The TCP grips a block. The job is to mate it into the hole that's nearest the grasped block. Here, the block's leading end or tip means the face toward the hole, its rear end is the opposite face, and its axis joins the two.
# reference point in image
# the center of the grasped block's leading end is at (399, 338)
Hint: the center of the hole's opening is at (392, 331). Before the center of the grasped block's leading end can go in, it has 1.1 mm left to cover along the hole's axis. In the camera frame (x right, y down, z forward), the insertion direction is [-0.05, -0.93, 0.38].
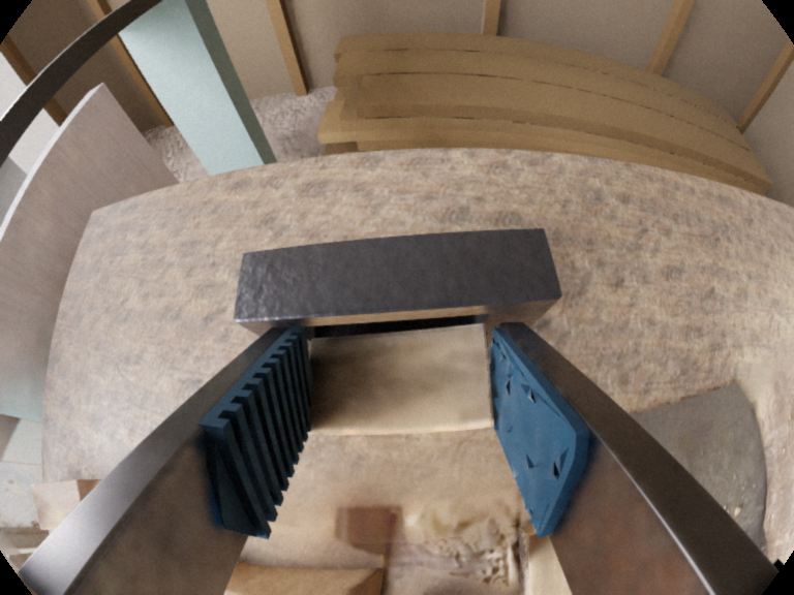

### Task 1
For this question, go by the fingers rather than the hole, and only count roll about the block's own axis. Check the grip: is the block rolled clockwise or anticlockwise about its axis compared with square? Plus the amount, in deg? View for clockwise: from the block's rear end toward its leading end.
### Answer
anticlockwise, 10°
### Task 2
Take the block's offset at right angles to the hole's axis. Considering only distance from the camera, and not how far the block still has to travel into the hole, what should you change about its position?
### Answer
Move it closer to the camera
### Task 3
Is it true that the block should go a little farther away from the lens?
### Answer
No
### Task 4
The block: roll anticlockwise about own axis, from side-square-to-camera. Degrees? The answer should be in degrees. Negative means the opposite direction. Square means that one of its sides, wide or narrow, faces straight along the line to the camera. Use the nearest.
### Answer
10
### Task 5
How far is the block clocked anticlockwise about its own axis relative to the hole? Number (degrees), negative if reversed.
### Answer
7
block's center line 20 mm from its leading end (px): (402, 415)
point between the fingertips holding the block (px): (397, 373)
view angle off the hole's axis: 74°
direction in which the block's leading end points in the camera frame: [-0.04, -0.92, 0.39]
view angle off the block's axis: 74°
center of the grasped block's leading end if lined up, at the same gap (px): (392, 336)
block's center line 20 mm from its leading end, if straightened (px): (403, 415)
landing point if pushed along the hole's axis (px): (399, 334)
